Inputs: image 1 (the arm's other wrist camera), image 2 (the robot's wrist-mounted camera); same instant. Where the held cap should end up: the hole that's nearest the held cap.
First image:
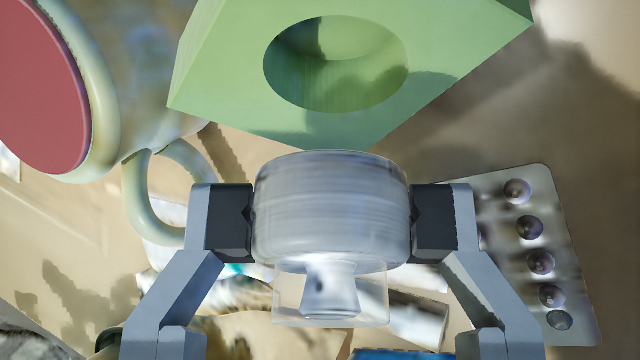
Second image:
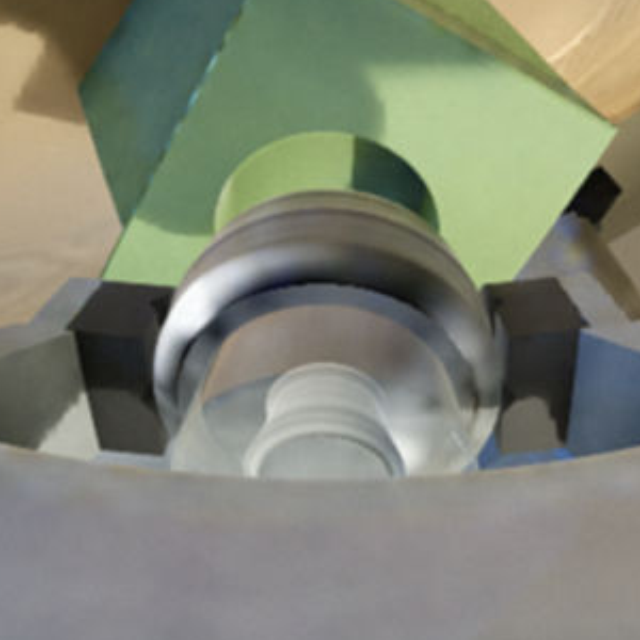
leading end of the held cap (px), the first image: (330, 178)
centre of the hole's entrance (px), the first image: (335, 70)
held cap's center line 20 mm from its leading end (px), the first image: (330, 252)
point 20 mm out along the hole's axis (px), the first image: (335, 128)
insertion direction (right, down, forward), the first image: [0.02, -0.89, 0.46]
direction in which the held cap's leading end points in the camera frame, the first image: [0.01, -0.94, 0.35]
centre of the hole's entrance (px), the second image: (326, 236)
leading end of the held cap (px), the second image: (330, 318)
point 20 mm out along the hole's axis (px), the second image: (324, 295)
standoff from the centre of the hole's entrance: 32.6 mm
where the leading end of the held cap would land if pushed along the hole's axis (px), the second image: (332, 214)
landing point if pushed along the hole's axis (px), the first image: (331, 80)
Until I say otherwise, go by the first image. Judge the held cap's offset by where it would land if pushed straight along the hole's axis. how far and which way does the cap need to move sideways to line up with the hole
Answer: 1.3 mm right
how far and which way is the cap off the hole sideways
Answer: 1.3 mm left
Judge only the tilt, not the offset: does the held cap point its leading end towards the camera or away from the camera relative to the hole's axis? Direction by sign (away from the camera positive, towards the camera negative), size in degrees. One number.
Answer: -7
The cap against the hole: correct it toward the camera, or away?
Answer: toward the camera
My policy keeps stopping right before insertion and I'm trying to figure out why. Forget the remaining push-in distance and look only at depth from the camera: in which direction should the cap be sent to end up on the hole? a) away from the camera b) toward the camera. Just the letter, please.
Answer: b
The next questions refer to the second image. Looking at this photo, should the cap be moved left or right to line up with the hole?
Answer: It should be moved left.
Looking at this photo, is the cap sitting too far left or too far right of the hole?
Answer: It's sitting too far right.
